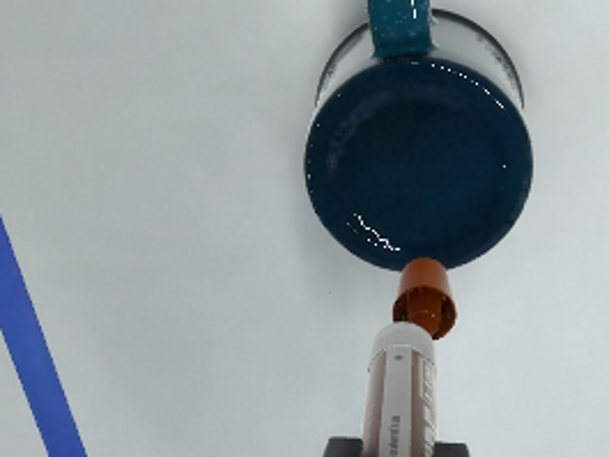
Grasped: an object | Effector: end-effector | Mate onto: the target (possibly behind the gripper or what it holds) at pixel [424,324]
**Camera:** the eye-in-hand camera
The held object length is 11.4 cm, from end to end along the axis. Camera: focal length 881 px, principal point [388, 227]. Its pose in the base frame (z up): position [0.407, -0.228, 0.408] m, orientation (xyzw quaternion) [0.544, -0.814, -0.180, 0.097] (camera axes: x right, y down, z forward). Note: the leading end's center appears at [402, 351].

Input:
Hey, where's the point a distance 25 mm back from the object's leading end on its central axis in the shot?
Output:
[401, 392]
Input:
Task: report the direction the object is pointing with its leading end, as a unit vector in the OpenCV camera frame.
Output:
[0.03, -0.27, 0.96]
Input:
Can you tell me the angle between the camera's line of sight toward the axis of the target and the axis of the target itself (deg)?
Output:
30
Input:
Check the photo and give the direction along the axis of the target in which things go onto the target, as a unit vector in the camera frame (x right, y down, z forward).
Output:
[0.04, -0.40, 0.92]
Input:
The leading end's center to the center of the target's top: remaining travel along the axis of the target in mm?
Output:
10.3 mm
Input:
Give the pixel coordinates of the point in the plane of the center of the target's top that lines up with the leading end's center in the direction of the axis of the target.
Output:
[403, 332]
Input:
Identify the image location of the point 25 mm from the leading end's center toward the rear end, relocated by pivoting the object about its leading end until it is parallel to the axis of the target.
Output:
[400, 404]
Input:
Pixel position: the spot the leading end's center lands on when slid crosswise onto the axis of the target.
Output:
[424, 343]
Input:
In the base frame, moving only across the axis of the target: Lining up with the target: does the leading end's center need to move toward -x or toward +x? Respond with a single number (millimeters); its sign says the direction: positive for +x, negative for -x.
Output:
0.4
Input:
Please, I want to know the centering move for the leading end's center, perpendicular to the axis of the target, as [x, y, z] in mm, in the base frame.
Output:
[0.4, -6.5, 0.0]
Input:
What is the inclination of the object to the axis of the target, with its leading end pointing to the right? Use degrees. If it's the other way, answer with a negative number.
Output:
0
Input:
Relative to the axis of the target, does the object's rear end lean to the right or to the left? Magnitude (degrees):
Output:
0°
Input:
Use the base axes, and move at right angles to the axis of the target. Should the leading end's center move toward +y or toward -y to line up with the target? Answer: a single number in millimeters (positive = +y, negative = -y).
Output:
-6.5
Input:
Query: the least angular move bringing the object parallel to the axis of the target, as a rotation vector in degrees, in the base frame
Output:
[-3, -7, 0]
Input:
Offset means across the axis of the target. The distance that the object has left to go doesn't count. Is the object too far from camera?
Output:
Yes
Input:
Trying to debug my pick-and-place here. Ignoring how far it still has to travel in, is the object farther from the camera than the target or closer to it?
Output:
Farther
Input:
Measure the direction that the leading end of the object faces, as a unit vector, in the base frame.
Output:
[-0.12, 0.06, -0.99]
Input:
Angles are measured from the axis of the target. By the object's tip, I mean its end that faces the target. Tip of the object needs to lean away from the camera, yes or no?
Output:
No
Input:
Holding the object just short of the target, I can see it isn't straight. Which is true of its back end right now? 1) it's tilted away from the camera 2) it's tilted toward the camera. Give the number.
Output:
2
